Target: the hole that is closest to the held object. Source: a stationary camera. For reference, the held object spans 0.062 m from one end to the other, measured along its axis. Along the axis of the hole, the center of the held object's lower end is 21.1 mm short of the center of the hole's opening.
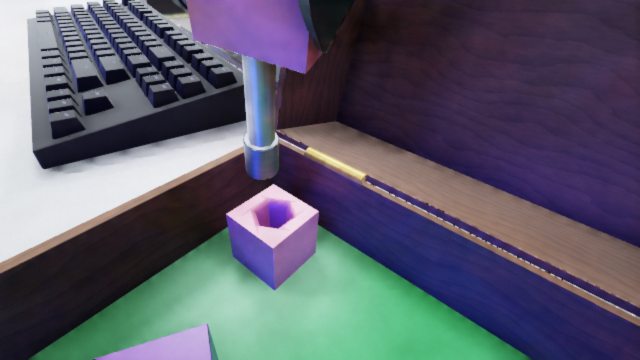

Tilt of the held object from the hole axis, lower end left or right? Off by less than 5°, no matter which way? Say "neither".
neither

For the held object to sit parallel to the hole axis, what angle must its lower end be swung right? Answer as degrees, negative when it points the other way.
1

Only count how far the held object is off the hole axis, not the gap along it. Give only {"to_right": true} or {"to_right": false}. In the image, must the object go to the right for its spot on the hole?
{"to_right": true}

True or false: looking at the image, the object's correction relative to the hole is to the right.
True

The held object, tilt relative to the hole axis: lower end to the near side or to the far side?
Far side

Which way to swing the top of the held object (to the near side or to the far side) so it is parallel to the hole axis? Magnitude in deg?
Far side, 11°
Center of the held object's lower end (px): (262, 168)
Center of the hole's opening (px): (273, 212)
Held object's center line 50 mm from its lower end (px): (258, 23)
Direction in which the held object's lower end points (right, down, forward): [-0.12, 0.66, 0.74]
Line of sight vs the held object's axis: 43°
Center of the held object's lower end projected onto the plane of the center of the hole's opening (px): (264, 212)
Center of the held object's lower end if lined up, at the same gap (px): (271, 169)
